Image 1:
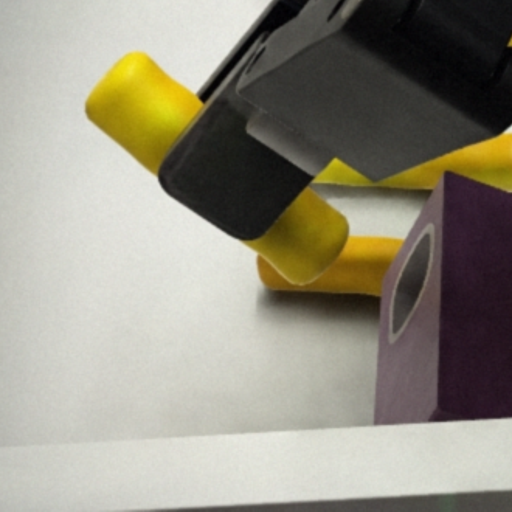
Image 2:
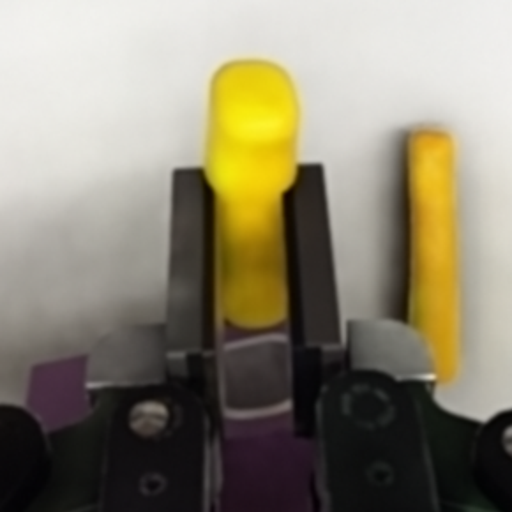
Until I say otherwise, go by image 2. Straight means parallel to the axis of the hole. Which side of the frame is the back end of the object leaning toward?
Right
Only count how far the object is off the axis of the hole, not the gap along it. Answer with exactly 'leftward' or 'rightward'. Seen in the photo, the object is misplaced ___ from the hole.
rightward
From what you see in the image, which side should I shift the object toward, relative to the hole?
The left
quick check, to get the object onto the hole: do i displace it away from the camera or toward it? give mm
toward the camera, 3 mm
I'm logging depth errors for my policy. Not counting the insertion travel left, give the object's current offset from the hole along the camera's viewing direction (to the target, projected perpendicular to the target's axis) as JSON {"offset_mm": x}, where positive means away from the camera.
{"offset_mm": 3}
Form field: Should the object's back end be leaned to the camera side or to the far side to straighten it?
The back end should be leaned 17.9° to the far side.
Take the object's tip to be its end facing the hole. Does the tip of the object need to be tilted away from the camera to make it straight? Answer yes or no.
no
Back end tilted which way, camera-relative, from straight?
Toward the camera.
